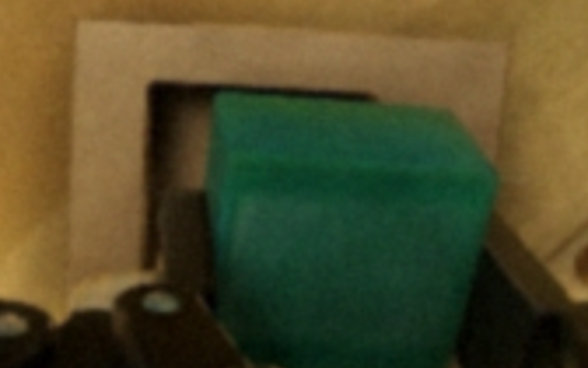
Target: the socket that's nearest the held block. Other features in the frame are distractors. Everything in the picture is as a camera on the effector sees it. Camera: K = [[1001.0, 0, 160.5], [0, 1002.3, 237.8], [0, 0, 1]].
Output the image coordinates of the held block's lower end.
(316, 199)
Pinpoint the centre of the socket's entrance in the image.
(254, 194)
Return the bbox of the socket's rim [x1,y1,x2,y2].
[136, 80, 379, 305]
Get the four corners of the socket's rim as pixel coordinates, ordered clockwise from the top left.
(147, 80), (379, 93), (358, 305), (136, 290)
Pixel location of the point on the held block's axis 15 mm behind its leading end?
(332, 241)
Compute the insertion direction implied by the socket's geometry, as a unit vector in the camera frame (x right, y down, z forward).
[0.07, -0.21, 0.98]
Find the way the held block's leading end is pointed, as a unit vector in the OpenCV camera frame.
[-0.03, -0.47, 0.88]
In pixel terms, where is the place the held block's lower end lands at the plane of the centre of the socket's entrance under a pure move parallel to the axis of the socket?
(311, 189)
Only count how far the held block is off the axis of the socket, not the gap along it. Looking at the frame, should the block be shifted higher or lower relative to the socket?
Lower
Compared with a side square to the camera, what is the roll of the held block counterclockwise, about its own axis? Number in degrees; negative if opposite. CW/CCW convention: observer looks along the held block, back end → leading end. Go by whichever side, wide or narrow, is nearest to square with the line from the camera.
-27
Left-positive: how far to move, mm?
10 mm
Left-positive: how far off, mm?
-10 mm
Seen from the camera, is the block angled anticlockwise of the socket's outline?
No
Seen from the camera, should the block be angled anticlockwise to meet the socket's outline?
Yes
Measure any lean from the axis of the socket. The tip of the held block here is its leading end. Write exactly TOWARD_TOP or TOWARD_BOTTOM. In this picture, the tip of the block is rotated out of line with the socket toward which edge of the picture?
TOWARD_TOP
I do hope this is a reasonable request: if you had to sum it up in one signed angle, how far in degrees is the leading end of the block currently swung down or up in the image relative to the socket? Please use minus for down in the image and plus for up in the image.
+16°
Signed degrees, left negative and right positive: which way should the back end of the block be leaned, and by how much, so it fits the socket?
-5°
